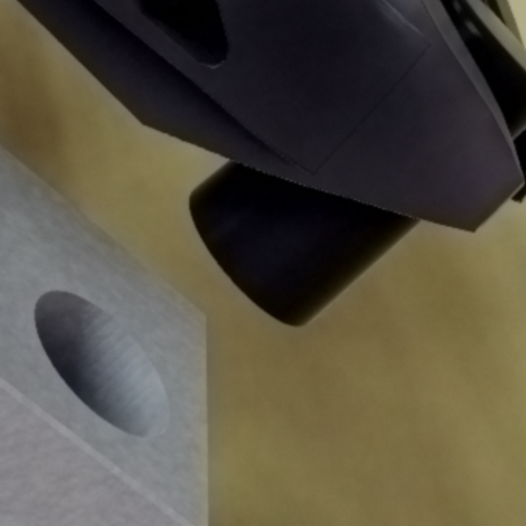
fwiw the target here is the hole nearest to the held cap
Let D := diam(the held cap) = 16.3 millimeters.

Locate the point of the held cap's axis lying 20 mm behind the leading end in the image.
(413, 117)
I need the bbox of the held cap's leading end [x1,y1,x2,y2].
[186, 188, 310, 329]
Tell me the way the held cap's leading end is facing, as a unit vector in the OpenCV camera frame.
[-0.71, 0.63, 0.30]
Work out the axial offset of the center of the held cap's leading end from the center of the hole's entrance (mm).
18 mm
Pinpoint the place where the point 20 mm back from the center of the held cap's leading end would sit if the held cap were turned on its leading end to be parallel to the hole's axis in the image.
(410, 113)
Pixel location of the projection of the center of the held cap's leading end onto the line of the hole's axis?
(237, 241)
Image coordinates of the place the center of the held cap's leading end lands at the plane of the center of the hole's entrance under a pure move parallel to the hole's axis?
(114, 378)
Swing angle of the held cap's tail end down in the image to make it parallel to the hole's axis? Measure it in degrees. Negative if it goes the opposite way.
-1
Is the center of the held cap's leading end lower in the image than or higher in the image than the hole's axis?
lower
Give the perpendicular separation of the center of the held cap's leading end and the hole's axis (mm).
2 mm
